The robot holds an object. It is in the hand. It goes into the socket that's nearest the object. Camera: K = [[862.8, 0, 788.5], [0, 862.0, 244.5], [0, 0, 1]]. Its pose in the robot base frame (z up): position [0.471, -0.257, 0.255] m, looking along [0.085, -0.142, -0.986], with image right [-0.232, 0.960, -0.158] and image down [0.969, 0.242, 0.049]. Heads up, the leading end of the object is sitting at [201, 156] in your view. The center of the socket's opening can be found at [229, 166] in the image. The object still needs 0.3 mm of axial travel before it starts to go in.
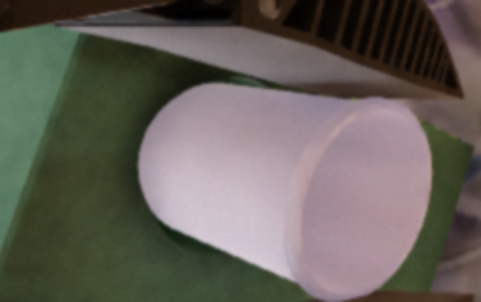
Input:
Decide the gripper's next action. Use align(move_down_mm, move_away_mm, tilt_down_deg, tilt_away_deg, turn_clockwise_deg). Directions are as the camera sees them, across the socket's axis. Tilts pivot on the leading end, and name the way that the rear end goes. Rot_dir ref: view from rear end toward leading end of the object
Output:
align(0.5, 8.0, -1, 0, 0)
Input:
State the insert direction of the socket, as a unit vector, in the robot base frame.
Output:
[0.00, -1.00, 0.00]
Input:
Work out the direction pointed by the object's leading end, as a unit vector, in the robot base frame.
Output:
[-0.01, -1.00, 0.01]
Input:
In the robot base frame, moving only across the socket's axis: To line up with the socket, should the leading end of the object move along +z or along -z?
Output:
-z
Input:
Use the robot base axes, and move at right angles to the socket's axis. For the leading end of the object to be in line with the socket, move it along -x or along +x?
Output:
+x
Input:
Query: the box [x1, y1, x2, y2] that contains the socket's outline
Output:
[148, 77, 296, 254]
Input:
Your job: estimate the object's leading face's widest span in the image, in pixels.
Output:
150
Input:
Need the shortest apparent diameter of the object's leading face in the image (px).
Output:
121
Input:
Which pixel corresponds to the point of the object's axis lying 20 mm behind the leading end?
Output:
[289, 180]
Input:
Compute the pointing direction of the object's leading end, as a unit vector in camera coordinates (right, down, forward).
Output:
[-0.96, -0.25, 0.14]
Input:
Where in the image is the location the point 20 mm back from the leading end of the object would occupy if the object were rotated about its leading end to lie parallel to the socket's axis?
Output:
[289, 179]
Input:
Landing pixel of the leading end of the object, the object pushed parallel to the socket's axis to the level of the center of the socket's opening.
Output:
[199, 155]
